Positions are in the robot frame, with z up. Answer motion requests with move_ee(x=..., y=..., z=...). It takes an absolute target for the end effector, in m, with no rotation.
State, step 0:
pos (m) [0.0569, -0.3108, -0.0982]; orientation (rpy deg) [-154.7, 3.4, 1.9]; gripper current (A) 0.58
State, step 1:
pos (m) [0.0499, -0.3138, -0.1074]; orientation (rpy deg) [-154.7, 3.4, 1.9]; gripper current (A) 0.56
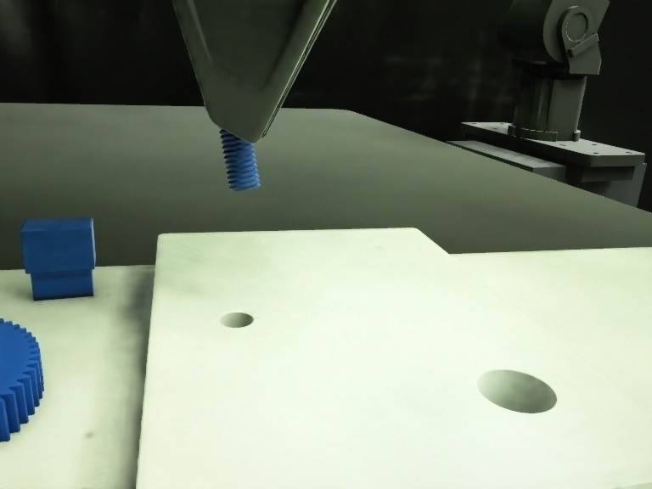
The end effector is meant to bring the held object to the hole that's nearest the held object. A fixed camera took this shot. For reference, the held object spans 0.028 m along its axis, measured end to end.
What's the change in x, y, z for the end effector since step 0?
[-0.0070, -0.0030, -0.0092]
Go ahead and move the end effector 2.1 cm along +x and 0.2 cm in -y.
move_ee(x=0.0709, y=-0.3158, z=-0.1074)
